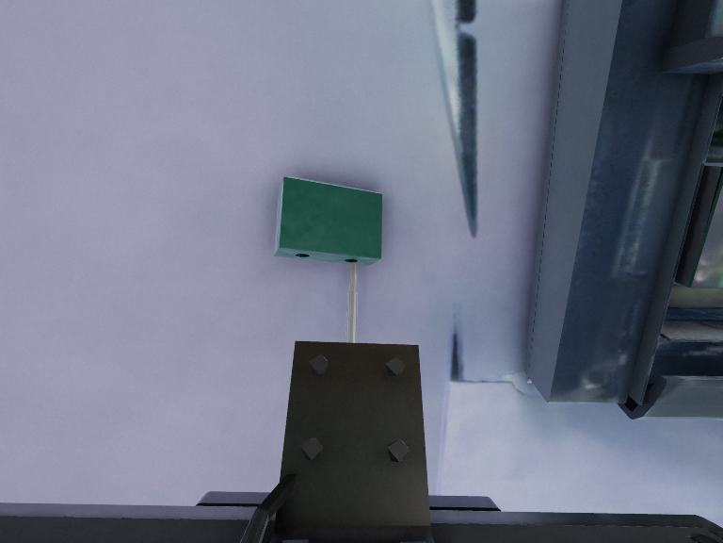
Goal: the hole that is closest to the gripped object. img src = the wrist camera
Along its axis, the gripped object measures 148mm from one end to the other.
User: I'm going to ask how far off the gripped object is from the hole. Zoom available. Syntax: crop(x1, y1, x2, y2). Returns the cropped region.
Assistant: crop(300, 240, 400, 340)
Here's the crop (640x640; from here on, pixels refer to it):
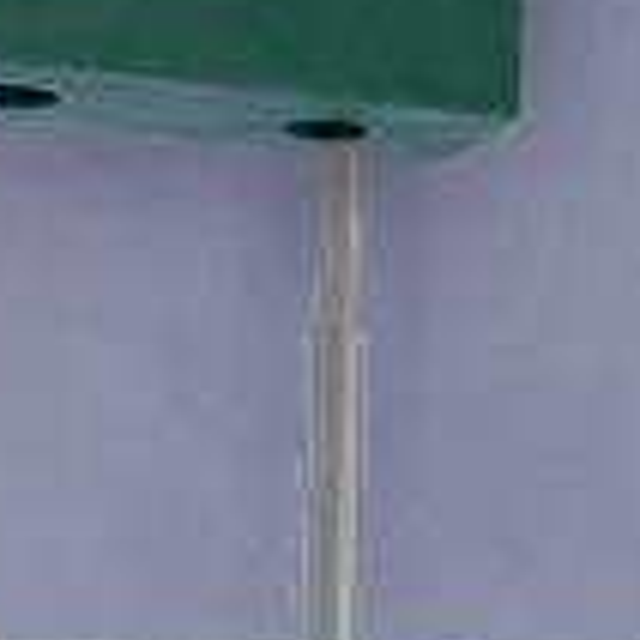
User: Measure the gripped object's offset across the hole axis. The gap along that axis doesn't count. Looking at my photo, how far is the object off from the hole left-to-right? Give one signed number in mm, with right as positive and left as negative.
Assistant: +1.3 mm
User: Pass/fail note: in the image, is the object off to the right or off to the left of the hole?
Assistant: Off to the right
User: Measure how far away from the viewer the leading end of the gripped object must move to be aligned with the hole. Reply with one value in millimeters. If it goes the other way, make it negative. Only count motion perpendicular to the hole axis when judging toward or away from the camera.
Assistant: -2.0
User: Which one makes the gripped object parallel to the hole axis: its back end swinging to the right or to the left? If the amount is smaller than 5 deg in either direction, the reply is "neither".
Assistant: neither
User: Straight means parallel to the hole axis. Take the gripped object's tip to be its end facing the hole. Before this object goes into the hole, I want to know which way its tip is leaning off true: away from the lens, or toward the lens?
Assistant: Away from the lens
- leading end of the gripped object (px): (342,149)
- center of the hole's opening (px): (325,130)
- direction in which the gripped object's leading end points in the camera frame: [0.02, -0.91, 0.42]
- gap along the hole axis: 1.0 mm
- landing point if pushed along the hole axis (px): (342,137)
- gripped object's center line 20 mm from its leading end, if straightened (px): (335,405)
